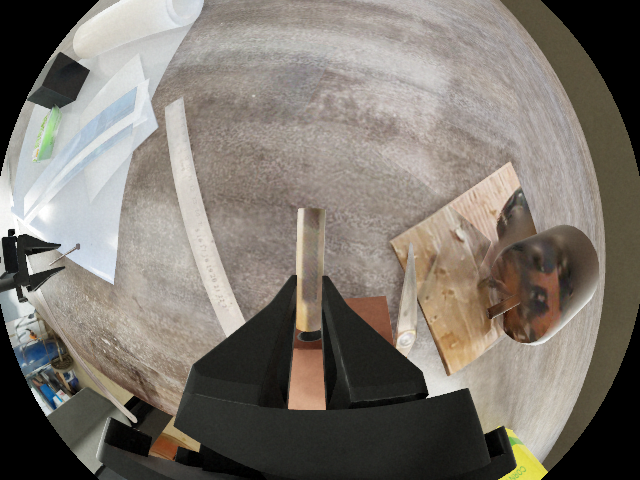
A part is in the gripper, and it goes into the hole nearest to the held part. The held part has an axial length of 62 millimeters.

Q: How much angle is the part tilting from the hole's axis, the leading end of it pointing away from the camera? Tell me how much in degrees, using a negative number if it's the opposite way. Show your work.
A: If it were straight, the part would be seen about 65° from end-on
It's seen about 66° from end-on
Its tail end leans 66 - 65 = 1° away from the camera, so its leading end points towards the camera
Final answer: -1

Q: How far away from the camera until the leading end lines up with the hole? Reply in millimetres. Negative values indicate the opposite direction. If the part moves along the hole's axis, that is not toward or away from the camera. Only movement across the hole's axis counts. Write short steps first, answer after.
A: Leading end at (308, 326), hole at (311, 335)
Gap along the axis ≈ 9.8 mm
Pushed straight in, it lands at (310, 341)
Its miss has a component of 6.5 px towards the camera
Scale that way ≈ 0.81 px/mm
Offset = 6.5 / 0.81 = 8.0 mm
Final answer: 8.0

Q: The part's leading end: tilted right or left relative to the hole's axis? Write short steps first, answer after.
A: Leading end at (308, 326)
50 mm back along its center line: (310, 233)
If it were straight, that would be at (296, 234)
The difference has a component of 14.5 px right
At about 1.99 px/mm, that's 14.5 / 1.99 = 7.3 mm
Its tail end leans asin(7.3 / 50) = 8° that way, so its leading end points left
Final answer: left

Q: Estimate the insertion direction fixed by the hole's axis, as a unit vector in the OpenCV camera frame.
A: [0.12, 0.99, 0.06]

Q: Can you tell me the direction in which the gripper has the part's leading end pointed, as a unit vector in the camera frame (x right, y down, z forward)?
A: [-0.03, 1.00, 0.04]

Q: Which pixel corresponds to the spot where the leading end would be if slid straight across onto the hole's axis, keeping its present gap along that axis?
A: (309, 320)
